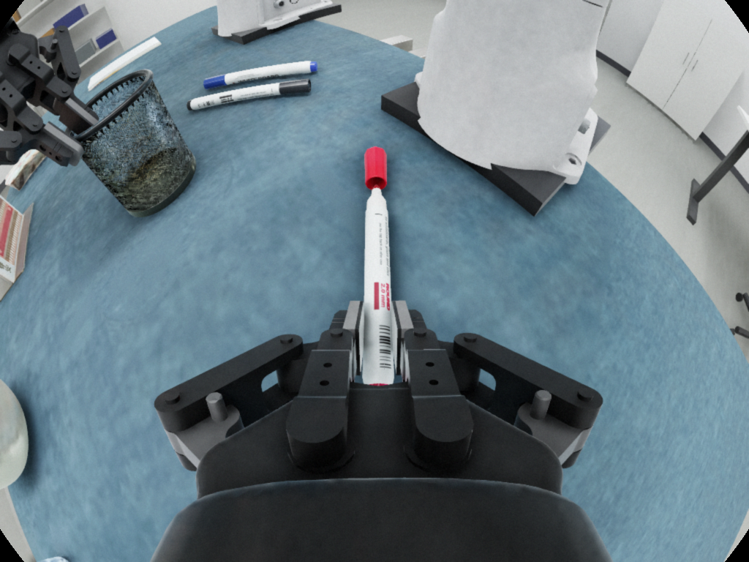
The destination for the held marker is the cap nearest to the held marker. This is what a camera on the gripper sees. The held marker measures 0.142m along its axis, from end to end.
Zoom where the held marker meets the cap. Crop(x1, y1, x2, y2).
crop(320, 130, 420, 230)
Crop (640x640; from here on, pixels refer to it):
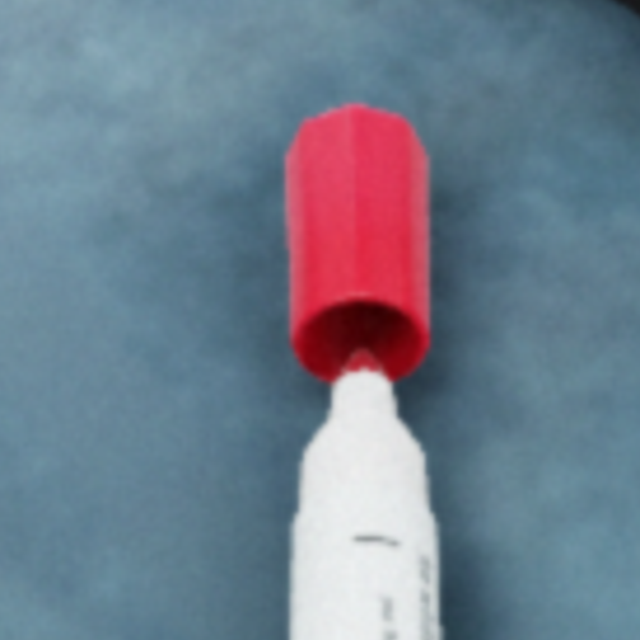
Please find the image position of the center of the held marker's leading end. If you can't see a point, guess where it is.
[362, 354]
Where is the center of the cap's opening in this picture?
[360, 343]
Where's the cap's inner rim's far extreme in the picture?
[361, 383]
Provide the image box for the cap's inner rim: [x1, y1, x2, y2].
[300, 301, 420, 383]
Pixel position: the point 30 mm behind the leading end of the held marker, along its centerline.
[364, 557]
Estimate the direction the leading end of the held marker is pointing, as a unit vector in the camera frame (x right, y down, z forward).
[0.00, -0.87, 0.49]
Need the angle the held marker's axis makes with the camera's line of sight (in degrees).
43°
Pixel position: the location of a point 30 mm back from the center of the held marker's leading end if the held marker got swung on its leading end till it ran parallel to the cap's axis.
[368, 571]
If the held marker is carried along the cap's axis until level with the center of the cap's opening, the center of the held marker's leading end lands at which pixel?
[362, 343]
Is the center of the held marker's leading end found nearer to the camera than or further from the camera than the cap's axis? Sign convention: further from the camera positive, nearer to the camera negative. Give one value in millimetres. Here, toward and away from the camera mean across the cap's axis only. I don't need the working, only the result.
0.0
